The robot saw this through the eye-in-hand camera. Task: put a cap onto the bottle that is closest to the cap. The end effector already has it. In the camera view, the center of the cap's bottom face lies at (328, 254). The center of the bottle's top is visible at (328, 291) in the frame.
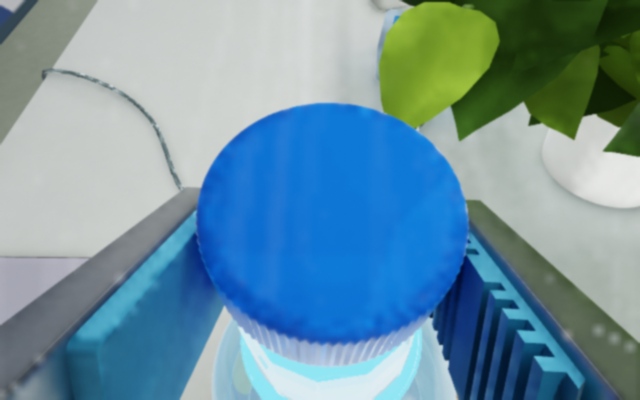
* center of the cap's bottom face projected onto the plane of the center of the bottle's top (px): (328, 268)
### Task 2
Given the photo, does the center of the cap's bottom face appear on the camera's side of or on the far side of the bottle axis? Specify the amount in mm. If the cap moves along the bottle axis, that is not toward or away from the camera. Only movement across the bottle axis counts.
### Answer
5.0 mm to the far side
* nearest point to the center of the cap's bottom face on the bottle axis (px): (327, 278)
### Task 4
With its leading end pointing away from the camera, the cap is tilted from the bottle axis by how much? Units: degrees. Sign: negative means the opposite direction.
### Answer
7
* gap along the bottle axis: 5.5 mm
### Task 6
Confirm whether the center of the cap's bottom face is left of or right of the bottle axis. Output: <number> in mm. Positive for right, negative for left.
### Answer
0.4
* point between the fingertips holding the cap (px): (329, 248)
